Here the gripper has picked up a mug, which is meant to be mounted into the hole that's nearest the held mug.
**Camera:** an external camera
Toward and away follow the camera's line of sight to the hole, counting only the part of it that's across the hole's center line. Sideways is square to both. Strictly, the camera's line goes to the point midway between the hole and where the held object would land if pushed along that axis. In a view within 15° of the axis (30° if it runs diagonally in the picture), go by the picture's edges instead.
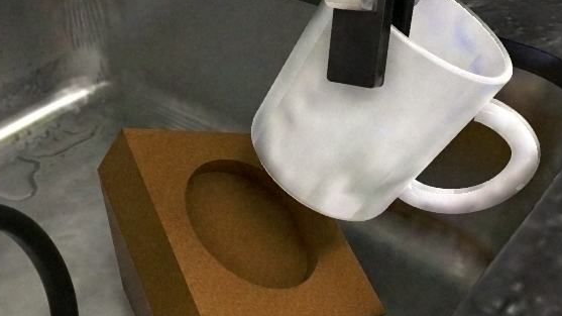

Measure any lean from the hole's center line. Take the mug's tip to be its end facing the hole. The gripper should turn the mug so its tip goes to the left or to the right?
So the tip goes to the left.
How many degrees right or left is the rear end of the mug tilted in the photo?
5° left.
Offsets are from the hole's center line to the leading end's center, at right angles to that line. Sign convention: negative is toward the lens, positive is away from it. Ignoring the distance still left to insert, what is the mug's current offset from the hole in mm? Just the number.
19.2
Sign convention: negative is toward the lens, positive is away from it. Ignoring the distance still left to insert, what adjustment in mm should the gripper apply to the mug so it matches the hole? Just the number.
-19.2
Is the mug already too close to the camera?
No
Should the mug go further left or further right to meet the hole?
left
